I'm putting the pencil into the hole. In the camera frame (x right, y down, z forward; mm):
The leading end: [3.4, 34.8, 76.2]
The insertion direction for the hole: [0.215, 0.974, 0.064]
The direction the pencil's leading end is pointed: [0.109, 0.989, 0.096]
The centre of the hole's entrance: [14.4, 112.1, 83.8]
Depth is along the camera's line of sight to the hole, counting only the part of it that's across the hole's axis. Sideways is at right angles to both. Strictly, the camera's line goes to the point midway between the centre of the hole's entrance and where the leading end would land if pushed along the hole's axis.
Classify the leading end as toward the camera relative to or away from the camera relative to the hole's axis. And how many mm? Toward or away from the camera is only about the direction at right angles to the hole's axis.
Toward, 3.2 mm
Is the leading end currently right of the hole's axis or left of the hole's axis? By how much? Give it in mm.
Right, 5.6 mm
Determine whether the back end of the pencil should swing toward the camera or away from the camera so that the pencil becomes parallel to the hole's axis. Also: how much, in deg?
Away, 2.4 deg
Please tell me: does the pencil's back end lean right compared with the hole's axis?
Yes
